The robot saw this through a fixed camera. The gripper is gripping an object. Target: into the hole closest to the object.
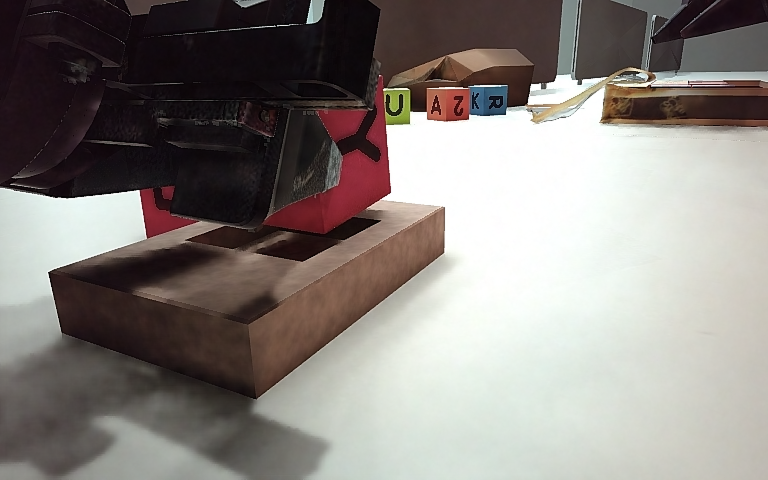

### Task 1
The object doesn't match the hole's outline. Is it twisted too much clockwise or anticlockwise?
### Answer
clockwise
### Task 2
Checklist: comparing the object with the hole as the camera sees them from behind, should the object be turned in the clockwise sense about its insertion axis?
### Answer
No
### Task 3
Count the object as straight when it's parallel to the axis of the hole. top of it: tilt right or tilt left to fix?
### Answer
right
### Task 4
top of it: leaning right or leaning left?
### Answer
left
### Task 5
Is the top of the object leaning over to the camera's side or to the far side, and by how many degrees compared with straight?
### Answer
To the camera's side, 4.4 degrees.
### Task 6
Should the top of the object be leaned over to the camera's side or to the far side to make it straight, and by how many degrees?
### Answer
To the far side, 4.4 degrees.
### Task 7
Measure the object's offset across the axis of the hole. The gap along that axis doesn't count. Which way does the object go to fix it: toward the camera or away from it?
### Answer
Toward the camera, 15 mm.
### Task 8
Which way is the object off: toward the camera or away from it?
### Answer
Away from the camera, 15 mm.
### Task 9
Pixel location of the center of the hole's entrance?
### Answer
(287,229)
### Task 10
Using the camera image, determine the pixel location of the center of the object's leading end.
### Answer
(311,205)
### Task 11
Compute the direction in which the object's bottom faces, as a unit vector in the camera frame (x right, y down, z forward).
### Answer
[0.08, 0.92, 0.39]
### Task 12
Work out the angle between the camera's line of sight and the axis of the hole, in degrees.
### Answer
73.8
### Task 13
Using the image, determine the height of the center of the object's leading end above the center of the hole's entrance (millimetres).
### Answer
6
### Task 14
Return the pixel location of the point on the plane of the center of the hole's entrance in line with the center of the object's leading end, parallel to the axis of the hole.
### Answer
(312,218)
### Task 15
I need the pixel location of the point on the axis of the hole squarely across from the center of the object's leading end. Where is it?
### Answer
(286,216)
